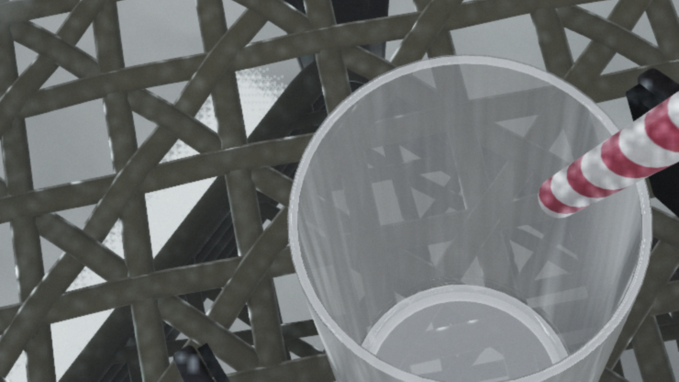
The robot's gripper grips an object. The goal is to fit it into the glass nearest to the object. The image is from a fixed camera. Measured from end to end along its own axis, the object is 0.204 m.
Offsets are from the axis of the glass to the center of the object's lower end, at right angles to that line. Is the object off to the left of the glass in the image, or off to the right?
It's off to the right.
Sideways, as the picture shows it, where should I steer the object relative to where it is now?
Further left
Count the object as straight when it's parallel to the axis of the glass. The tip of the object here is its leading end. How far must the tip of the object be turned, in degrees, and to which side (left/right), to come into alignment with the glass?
8 degrees, right
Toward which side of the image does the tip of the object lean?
Left
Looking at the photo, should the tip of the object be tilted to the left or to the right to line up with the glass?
To the right.
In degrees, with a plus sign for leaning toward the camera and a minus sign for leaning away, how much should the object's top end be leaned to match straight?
-14°
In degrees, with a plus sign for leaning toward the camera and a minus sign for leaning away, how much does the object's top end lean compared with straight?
+14°
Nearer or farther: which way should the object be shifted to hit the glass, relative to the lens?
Nearer
